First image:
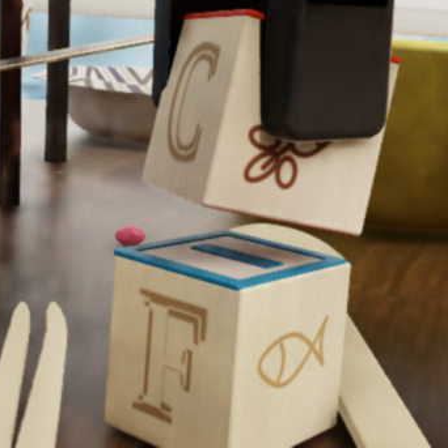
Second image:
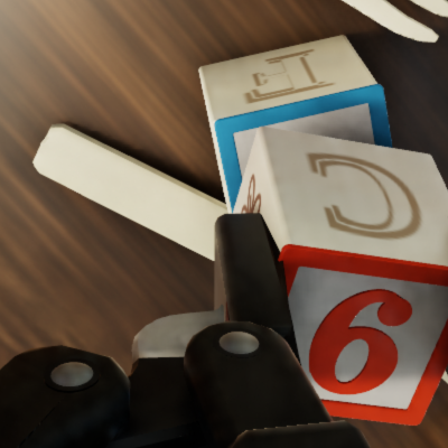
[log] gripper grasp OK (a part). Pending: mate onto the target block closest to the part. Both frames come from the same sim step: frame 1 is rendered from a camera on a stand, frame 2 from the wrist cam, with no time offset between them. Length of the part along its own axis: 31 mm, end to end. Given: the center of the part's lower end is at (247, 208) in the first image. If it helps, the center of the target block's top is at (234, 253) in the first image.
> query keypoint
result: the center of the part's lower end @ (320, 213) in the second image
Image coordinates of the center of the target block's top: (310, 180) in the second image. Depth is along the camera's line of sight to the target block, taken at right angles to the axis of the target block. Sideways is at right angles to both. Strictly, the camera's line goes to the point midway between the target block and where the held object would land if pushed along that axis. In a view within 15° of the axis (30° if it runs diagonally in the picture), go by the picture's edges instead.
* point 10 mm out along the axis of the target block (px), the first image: (238, 196)
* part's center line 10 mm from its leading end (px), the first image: (261, 151)
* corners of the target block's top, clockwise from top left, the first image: (111, 248), (226, 227), (352, 258), (244, 287)
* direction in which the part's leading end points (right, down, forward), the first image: [-0.23, 0.97, -0.03]
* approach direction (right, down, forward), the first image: [-0.08, 0.99, 0.11]
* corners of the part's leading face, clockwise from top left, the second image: (257, 123), (432, 152), (377, 294), (214, 270)
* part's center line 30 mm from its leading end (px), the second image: (351, 340)
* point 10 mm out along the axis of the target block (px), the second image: (320, 204)
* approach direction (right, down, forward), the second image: [-0.02, -0.31, 0.95]
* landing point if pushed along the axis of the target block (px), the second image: (313, 194)
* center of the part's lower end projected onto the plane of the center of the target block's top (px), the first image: (244, 251)
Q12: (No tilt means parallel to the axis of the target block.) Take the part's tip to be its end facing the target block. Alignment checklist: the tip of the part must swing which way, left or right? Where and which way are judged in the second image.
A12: left
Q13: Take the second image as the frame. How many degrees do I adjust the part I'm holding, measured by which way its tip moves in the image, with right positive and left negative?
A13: -5°
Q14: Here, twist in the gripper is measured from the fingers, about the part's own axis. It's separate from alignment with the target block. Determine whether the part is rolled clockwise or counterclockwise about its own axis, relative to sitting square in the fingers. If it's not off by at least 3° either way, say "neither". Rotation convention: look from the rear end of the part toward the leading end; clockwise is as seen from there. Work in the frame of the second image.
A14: clockwise
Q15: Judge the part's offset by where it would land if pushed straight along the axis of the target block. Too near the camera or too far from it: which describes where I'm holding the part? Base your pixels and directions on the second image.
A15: Too far from it.
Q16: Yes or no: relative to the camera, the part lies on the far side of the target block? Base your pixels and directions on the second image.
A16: Yes
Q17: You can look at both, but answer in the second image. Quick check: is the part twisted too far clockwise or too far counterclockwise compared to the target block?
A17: clockwise
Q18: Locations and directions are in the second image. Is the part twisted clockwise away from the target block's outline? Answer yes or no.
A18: Yes
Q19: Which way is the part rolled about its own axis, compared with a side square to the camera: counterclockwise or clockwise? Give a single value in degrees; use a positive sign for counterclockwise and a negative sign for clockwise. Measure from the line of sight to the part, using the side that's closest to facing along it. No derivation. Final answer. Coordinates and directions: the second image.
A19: -27
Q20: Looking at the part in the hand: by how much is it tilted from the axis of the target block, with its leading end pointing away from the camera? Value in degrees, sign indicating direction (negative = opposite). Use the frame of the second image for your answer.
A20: -11
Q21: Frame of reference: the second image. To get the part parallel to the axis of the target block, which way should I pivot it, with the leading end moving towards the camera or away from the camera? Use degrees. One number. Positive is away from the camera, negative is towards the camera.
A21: 11
